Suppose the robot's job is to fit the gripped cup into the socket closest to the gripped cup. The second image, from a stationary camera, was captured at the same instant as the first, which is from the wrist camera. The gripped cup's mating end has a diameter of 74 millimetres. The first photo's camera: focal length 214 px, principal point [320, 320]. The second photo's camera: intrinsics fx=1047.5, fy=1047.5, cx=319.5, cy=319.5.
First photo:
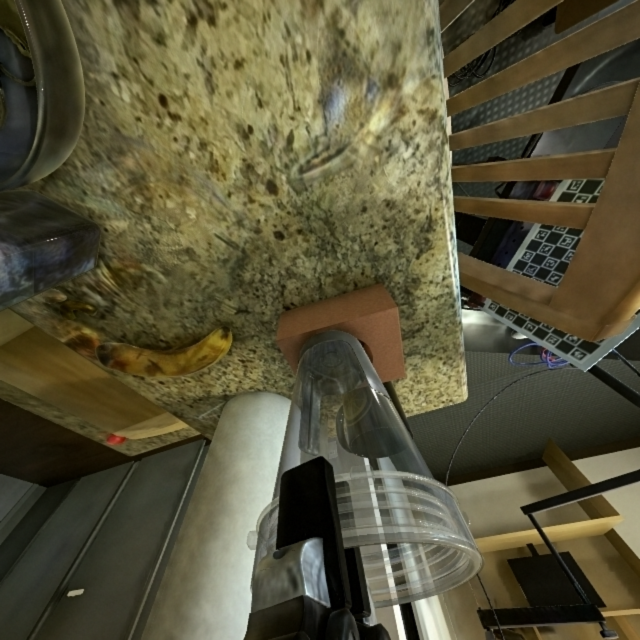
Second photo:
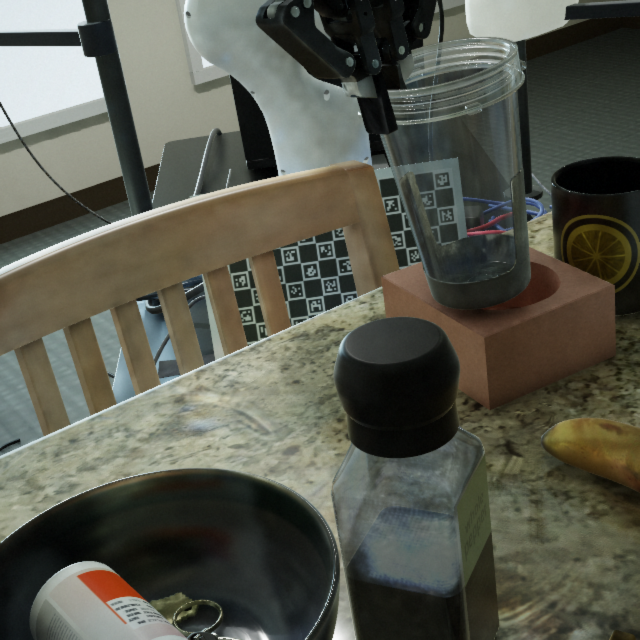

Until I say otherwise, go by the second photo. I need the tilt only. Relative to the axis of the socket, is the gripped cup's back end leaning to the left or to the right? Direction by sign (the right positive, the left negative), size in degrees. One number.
-6

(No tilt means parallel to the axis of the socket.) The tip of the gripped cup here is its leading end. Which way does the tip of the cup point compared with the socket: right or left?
Right

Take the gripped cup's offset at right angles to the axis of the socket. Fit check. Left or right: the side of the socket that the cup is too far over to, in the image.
Left

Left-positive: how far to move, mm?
-14.1 mm

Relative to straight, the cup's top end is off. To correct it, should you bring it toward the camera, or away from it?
away

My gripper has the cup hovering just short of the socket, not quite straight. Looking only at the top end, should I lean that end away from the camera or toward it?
Away from the camera.

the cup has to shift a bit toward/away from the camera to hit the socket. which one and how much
away, 14.5 mm

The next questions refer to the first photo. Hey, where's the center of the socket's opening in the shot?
[338, 363]

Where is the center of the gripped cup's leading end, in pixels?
[331, 356]

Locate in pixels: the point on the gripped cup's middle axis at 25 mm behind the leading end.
[333, 372]

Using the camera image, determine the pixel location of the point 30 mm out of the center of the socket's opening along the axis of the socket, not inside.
[342, 384]

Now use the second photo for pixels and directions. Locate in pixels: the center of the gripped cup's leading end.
[481, 286]

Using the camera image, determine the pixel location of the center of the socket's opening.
[501, 283]

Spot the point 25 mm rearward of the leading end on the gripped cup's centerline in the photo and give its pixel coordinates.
[474, 254]

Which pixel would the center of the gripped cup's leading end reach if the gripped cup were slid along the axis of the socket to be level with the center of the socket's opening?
[481, 294]

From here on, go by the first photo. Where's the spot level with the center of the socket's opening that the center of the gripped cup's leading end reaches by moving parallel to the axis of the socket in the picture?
[330, 352]
